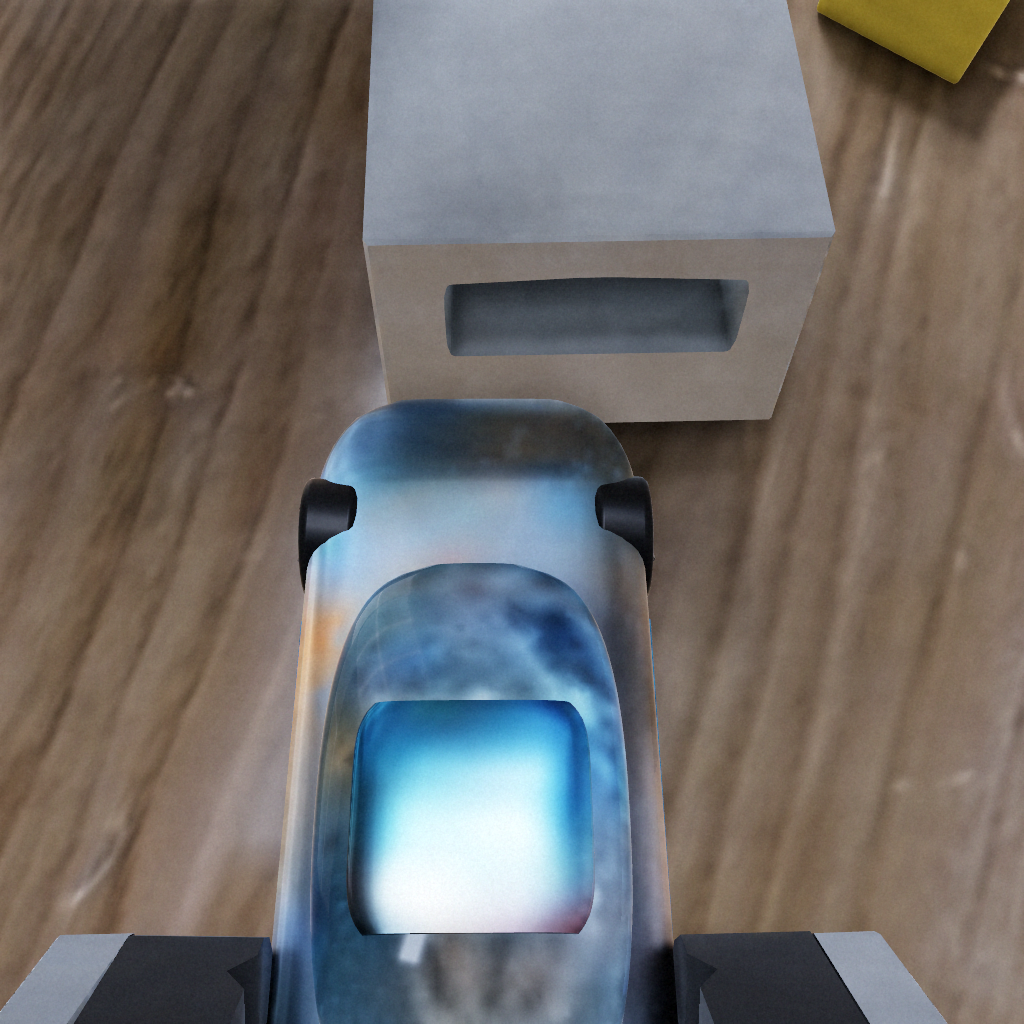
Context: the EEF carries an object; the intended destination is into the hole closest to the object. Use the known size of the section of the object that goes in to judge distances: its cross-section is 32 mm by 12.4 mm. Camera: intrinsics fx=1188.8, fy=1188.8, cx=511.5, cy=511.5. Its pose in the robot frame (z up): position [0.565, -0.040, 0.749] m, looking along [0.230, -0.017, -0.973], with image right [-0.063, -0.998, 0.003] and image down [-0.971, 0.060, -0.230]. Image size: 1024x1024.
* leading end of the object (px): (478, 401)
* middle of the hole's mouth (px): (594, 317)
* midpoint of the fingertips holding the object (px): (473, 1016)
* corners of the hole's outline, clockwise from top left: (442, 280), (754, 274), (733, 351), (447, 357)
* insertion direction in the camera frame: [-0.03, -0.87, 0.49]
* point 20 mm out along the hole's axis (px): (606, 471)
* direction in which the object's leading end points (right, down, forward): [-0.01, -0.86, 0.51]
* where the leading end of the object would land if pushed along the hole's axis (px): (476, 279)

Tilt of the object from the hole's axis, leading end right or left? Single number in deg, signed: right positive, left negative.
+1

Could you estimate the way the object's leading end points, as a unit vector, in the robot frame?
[0.95, -0.05, -0.30]

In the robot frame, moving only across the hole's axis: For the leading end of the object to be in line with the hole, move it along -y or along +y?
-y

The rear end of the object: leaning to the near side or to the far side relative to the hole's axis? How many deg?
near side, 1°

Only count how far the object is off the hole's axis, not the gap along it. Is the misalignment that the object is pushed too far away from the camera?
No

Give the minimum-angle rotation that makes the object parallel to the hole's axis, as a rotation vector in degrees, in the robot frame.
[0, -1, 1]
